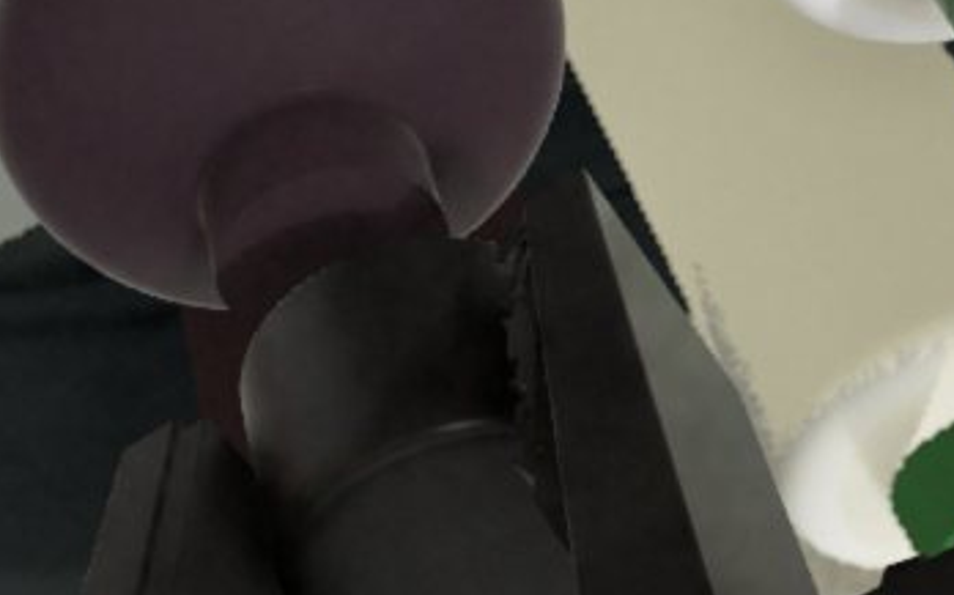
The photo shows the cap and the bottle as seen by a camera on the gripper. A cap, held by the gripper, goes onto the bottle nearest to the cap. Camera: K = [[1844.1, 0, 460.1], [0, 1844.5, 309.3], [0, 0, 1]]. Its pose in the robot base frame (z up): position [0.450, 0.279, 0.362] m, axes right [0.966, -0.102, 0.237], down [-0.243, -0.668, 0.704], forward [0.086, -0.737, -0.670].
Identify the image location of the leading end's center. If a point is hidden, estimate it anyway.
(412,366)

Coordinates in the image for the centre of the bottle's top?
(333,258)

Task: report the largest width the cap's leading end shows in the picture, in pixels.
347

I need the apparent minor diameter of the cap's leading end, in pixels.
237

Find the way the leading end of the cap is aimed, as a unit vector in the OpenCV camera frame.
[-0.22, -0.68, 0.70]

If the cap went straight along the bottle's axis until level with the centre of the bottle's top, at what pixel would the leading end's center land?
(364,209)

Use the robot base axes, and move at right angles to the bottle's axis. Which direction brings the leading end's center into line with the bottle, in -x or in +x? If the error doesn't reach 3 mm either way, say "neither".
-x

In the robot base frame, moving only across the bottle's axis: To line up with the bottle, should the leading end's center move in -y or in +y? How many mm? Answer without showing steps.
6.1 mm -y

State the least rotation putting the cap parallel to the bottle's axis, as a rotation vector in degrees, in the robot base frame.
[2, 1, 0]

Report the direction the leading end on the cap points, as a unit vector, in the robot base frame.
[0.01, -0.04, -1.00]

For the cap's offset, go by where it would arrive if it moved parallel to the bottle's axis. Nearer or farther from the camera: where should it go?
farther

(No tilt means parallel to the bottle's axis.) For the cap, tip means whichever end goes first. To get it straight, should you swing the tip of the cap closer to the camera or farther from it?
closer

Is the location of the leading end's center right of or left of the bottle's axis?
right
